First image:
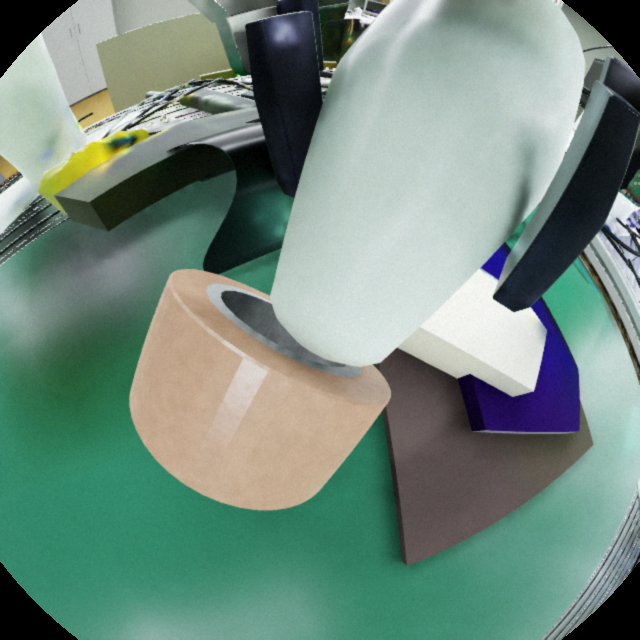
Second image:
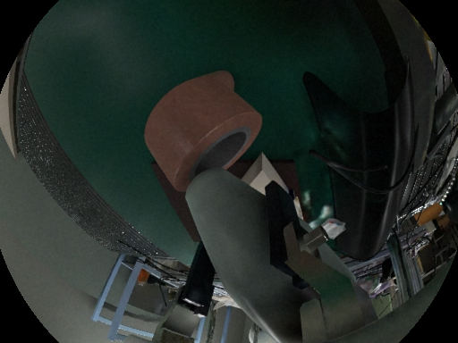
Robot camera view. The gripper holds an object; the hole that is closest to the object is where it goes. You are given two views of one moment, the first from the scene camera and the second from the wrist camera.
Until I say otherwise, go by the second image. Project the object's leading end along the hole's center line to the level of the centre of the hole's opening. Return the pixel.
(197, 173)

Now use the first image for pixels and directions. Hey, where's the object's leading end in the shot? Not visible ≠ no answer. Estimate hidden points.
(313, 348)

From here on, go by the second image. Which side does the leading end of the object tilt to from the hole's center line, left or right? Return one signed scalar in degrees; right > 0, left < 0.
1

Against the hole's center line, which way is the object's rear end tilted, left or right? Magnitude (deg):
left, 1 degree

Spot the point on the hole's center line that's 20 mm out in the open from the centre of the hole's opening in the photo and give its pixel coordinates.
(239, 176)

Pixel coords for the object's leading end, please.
(199, 176)

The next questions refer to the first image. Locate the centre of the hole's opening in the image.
(286, 325)

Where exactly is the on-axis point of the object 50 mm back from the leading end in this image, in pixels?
(406, 191)

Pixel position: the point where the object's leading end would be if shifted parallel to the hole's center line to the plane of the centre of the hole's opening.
(308, 356)

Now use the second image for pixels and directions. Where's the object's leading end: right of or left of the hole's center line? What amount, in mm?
left, 22 mm

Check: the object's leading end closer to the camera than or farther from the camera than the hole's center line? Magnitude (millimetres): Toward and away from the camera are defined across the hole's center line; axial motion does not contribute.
closer, 5 mm

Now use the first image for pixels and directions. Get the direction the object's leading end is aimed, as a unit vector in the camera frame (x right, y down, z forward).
[-0.51, 0.85, 0.15]

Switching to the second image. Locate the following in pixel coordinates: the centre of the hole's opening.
(221, 156)

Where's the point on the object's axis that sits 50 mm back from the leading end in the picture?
(244, 232)

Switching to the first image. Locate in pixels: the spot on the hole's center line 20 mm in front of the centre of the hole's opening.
(315, 274)

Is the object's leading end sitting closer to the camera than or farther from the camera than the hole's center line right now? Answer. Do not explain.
closer

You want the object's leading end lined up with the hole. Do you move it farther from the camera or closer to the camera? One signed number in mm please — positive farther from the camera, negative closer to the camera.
20
